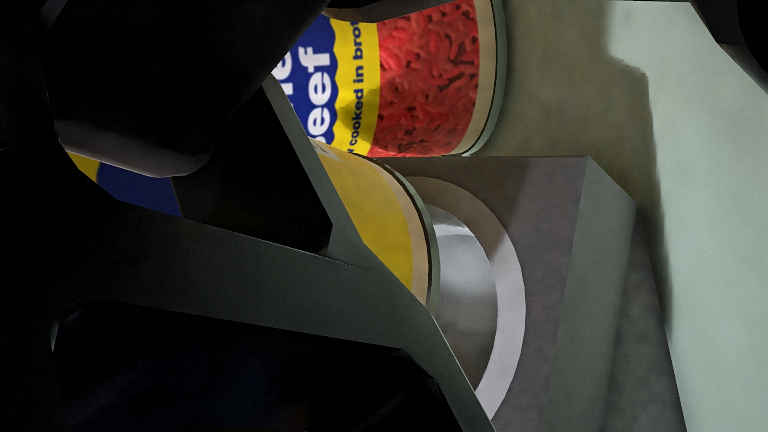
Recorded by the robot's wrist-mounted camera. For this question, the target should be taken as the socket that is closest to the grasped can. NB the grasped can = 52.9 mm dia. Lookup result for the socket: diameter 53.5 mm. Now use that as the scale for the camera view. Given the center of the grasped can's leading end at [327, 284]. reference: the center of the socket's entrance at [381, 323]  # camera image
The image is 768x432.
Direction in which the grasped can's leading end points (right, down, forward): [0.59, 0.19, 0.79]
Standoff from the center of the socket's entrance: 14.7 mm
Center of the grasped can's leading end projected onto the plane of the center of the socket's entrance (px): [369, 302]

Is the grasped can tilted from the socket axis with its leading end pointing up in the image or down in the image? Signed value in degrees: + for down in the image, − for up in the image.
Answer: -7

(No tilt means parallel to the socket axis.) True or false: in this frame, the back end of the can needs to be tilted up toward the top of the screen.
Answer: True

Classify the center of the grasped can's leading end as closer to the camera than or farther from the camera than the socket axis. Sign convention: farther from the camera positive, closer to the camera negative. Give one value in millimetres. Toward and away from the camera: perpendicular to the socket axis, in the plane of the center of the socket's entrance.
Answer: 5.0

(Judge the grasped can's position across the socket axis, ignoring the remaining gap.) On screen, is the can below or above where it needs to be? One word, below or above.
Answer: above

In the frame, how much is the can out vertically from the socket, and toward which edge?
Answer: 3.2 mm, toward the top edge
